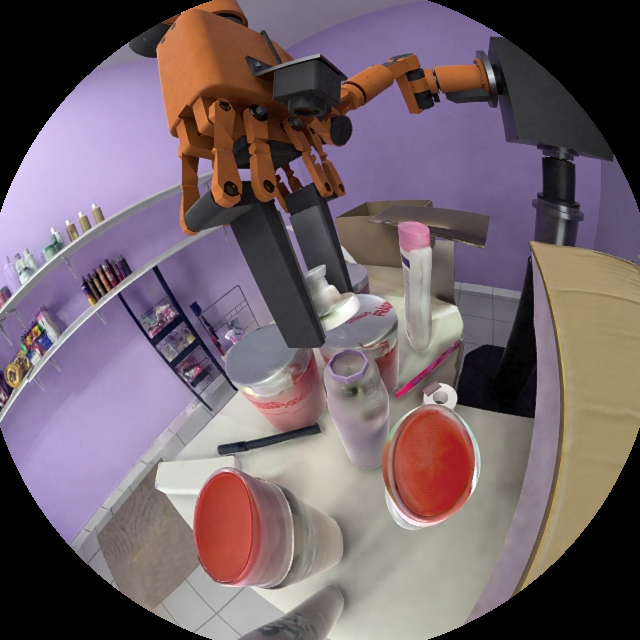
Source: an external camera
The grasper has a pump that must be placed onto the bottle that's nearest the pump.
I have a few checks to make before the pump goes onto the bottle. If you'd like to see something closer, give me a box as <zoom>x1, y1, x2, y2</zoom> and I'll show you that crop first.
<zoom>240, 220, 420, 400</zoom>
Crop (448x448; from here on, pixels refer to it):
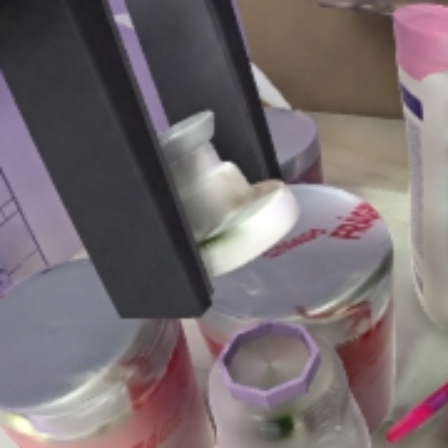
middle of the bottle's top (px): (267, 354)
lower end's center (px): (237, 244)
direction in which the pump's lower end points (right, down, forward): [0.50, 0.83, 0.25]
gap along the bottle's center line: 35.5 mm
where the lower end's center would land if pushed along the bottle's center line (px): (266, 354)

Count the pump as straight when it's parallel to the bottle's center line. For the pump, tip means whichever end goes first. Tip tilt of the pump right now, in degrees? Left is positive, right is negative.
-14.3°

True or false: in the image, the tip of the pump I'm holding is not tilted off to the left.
True

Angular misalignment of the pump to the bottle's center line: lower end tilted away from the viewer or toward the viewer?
toward

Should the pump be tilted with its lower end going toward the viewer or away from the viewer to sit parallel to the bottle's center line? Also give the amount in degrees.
away, 19.4°
